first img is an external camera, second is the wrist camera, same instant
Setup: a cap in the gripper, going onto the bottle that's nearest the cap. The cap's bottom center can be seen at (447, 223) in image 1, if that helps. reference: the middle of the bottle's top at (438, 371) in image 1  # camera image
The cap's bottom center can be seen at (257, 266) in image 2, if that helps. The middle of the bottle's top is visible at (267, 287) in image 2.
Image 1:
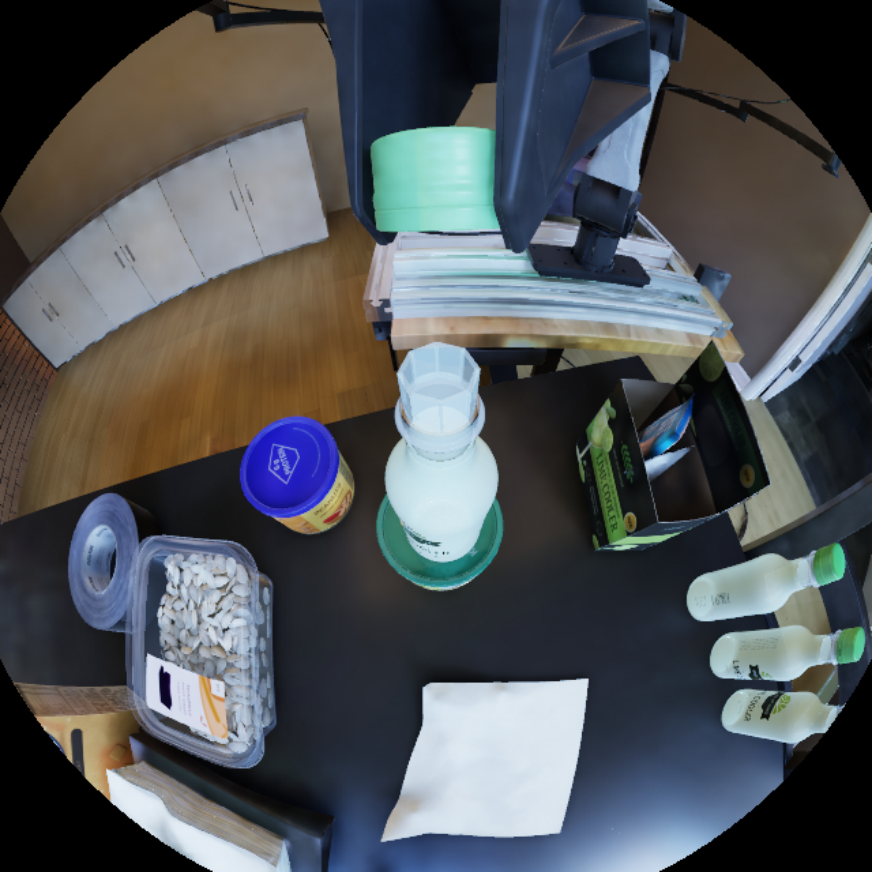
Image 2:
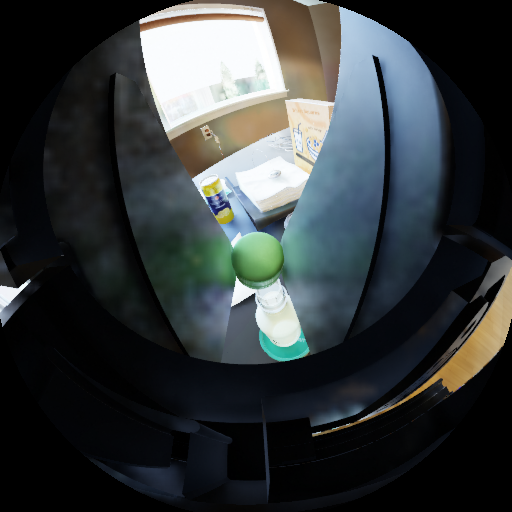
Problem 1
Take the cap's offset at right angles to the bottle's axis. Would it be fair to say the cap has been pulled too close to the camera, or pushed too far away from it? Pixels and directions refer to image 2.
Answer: pulled

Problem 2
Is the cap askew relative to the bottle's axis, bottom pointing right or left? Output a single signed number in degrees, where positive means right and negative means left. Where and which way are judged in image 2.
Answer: -6

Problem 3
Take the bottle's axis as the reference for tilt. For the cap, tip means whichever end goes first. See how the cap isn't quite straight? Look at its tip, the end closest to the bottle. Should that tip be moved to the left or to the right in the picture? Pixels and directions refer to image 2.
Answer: Right

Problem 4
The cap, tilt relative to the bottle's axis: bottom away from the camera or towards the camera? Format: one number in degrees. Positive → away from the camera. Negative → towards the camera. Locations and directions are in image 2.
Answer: 18

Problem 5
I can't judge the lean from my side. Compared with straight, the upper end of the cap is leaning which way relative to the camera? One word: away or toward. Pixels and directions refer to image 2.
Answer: toward

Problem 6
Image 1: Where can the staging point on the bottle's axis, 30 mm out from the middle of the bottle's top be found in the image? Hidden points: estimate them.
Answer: (435, 266)

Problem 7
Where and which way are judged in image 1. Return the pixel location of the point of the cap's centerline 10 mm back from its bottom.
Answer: (444, 171)

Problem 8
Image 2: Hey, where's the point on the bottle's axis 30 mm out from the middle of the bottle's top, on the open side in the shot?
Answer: (259, 264)

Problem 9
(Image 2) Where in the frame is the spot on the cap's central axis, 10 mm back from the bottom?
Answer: (257, 260)

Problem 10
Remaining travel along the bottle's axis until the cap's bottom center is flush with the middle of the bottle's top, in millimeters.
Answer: 36.6 mm

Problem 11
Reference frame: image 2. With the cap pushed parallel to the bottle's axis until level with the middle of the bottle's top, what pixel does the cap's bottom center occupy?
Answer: (268, 294)

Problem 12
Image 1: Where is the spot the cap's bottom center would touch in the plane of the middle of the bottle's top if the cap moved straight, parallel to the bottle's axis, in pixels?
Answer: (447, 355)

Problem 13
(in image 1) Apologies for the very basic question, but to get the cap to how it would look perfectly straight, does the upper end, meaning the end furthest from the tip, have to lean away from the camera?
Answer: No
